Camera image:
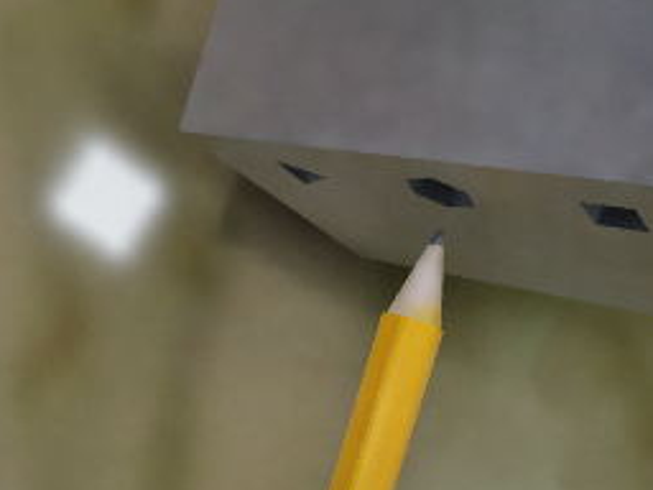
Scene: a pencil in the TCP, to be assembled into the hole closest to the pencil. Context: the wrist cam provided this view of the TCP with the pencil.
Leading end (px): x=441, y=230
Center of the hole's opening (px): x=440, y=193
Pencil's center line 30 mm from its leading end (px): x=368, y=468
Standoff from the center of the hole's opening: 4.3 mm
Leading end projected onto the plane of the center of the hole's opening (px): x=453, y=195
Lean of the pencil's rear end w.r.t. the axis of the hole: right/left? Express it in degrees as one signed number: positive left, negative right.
-2
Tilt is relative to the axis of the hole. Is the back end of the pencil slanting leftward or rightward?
It slants rightward.
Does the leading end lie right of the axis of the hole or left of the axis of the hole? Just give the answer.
Right
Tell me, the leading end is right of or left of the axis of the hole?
Right
